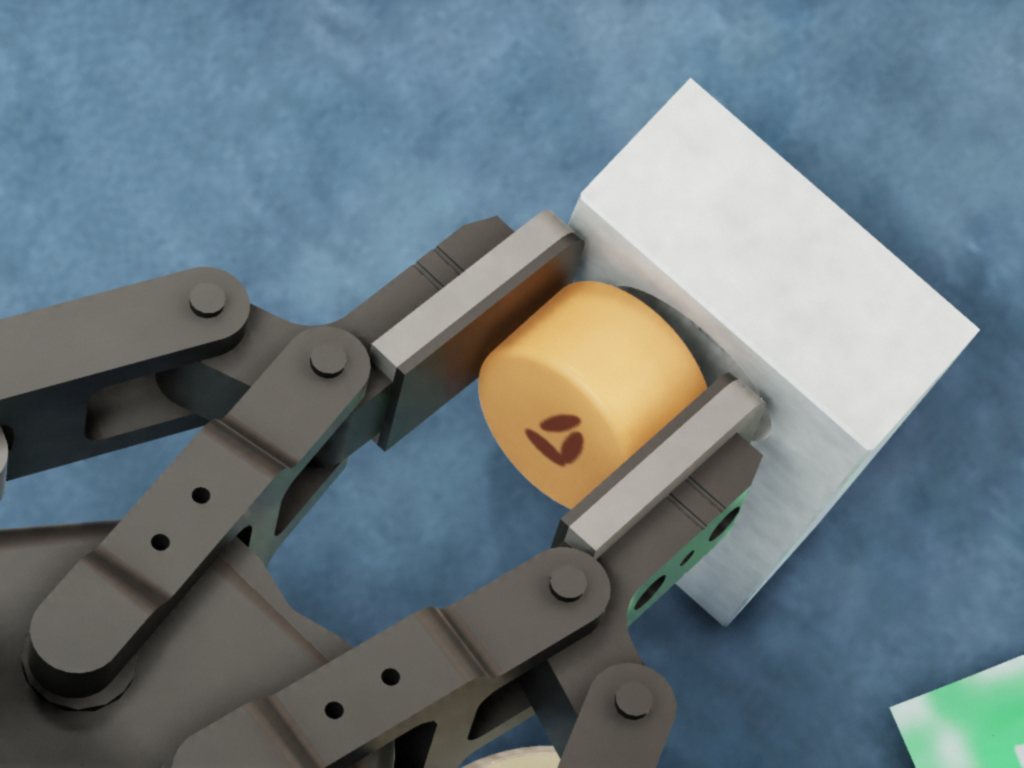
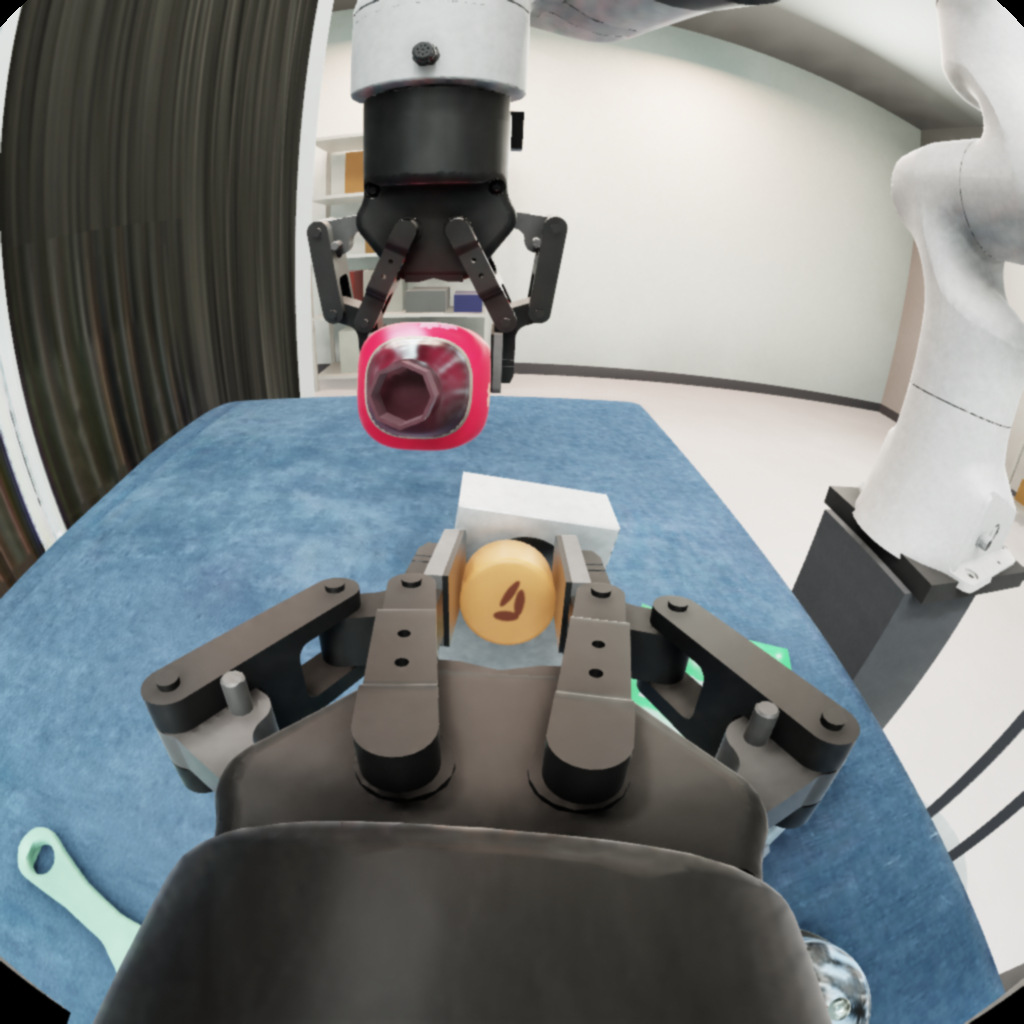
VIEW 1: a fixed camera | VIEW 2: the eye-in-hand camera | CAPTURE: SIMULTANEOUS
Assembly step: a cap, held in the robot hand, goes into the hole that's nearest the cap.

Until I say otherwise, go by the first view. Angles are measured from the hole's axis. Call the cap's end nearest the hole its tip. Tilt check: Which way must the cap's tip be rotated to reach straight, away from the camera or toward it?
The tip must be rotated 15° toward the camera.
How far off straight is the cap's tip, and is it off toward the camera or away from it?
15°, away from the camera
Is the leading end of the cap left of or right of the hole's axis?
left
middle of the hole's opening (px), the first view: [687, 364]
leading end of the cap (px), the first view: [630, 366]
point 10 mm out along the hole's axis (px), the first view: [643, 411]
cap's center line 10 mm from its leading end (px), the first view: [587, 405]
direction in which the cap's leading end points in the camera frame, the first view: [0.64, -0.56, 0.52]
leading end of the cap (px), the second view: [507, 581]
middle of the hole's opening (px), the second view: [523, 574]
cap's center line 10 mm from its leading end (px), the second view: [507, 594]
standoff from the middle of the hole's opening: 6.4 mm
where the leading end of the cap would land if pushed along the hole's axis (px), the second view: [507, 570]
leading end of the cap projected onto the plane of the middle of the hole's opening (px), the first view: [658, 336]
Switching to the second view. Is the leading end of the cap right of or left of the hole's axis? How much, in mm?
5.5 mm left
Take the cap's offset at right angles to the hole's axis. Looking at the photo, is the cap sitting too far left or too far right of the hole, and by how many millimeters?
Too far left, 5.5 mm
